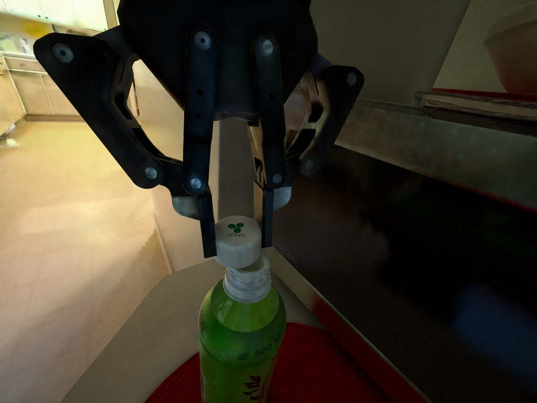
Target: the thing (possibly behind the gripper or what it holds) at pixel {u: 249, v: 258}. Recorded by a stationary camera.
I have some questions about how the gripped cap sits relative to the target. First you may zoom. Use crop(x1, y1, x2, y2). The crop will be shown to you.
crop(180, 200, 280, 300)
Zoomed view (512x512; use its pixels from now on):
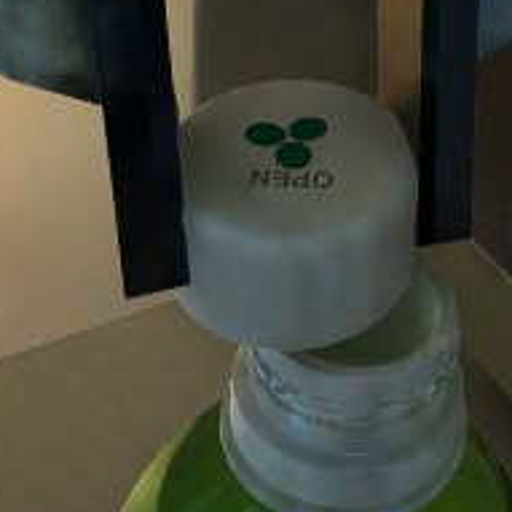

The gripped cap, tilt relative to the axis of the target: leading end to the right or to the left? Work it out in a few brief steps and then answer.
Leading end at (292, 258)
10 mm back along its center line: (292, 198)
If it were straight, that would be at (297, 195)
The difference has a component of 4.0 px to the left
At about 8.44 px/mm, that's 4.0 / 8.44 = 0.5 mm
Its back end leans asin(0.5 / 10) = 3° that way, so its leading end points to the right
So: Right

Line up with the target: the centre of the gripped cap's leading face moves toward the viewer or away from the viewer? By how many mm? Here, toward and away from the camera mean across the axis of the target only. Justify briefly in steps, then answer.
Leading end at (292, 258), target at (358, 301)
Gap along the axis ≈ 3.6 mm
Pushed straight on, it lands at (290, 280)
Its miss has a component of 15.9 px away from the viewer
Scale that way ≈ 5.74 px/mm
Offset = 15.9 / 5.74 = 2.8 mm
So: Toward, 2.8 mm

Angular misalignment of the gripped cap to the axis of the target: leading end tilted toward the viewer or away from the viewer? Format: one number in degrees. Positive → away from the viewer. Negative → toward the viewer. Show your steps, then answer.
Leading end at (292, 258)
10 mm back along its center line: (292, 198)
If it were straight, that would be at (297, 195)
The difference has a component of 3.0 px toward the viewer
At about 5.41 px/mm, that's 3.0 / 5.41 = 0.6 mm
Its back end leans asin(0.6 / 10) = 3° that way, so its leading end points away from the viewer
So: 3

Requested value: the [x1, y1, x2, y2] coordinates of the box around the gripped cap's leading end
[168, 178, 412, 356]

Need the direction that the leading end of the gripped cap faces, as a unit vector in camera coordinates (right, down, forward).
[-0.08, 0.84, 0.53]

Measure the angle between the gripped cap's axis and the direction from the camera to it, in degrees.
45°
